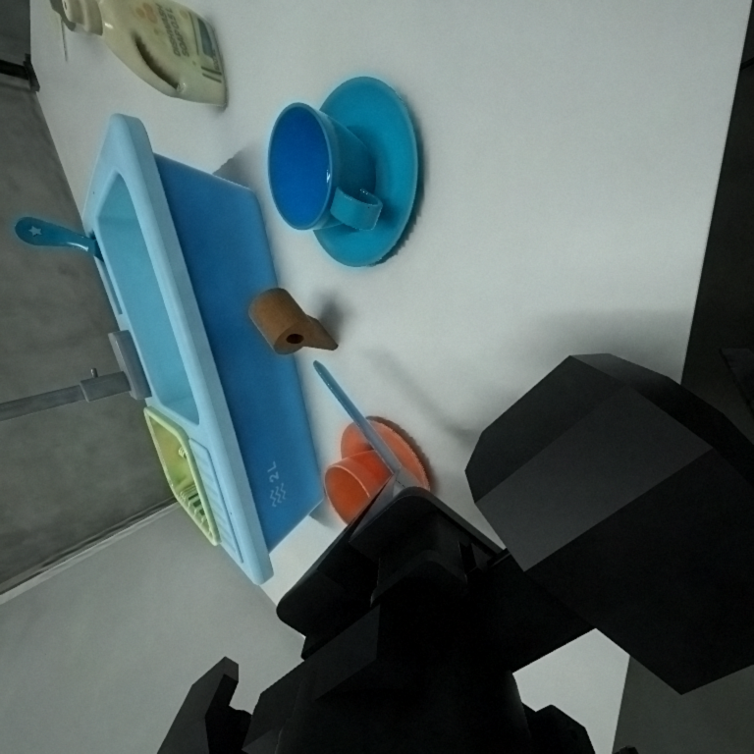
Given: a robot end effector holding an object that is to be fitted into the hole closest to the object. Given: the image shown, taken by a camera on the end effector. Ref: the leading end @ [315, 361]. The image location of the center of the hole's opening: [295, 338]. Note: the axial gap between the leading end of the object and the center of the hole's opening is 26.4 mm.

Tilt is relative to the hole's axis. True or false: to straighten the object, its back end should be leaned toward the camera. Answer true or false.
false

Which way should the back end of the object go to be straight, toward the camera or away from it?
Away from the camera, by 4.7°.

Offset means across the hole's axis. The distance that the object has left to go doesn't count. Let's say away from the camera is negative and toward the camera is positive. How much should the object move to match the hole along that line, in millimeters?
-8.2 mm

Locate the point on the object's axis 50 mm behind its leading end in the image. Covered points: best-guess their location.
[361, 421]

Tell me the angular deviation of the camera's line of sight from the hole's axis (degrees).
59.7°

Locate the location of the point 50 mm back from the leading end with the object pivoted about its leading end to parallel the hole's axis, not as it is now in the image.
[362, 422]

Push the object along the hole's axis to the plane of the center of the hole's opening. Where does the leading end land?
[293, 332]
